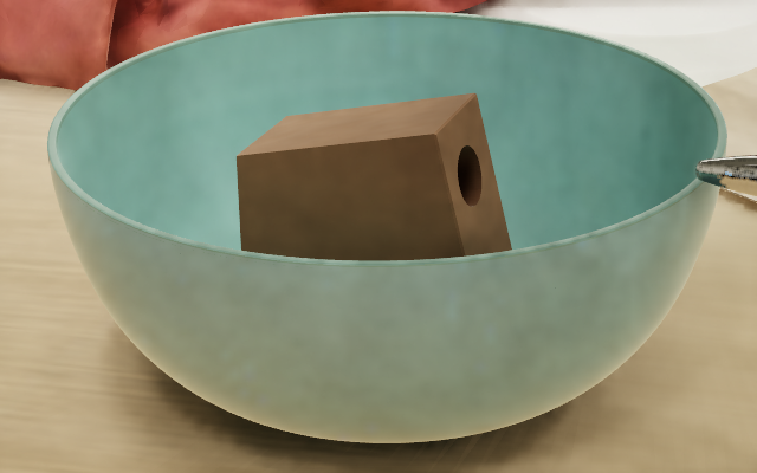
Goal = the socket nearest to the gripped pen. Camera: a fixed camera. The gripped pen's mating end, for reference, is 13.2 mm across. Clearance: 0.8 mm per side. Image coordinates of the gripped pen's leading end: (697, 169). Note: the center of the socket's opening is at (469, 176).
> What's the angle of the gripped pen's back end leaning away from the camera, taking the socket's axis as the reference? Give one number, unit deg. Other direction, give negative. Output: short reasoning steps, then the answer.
Leading end at (697, 169)
10 mm back along its center line: (741, 173)
If it were straight, that would be at (741, 165)
The difference has a component of 0.3 px further from the camera
At about 1.03 px/mm, that's 0.3 / 1.03 = 0.3 mm
Its back end leans asin(0.3 / 10) = 2° that way, so its leading end points nearer to the camera
=> 2
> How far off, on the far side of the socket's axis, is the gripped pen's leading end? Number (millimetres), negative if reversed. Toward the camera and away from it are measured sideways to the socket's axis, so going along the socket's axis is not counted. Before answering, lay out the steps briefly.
Leading end at (697, 169), socket at (469, 176)
Gap along the axis ≈ 53.7 mm
Pushed straight in, it lands at (477, 190)
Its miss has a component of 6.6 px further from the camera
Scale that way ≈ 1.6 px/mm
Offset = 6.6 / 1.6 = 4.1 mm
=> 4.1
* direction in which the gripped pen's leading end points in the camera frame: [-0.91, -0.11, 0.40]
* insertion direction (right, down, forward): [-0.90, 0.07, 0.44]
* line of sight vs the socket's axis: 67°
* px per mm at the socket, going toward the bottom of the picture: 4.2
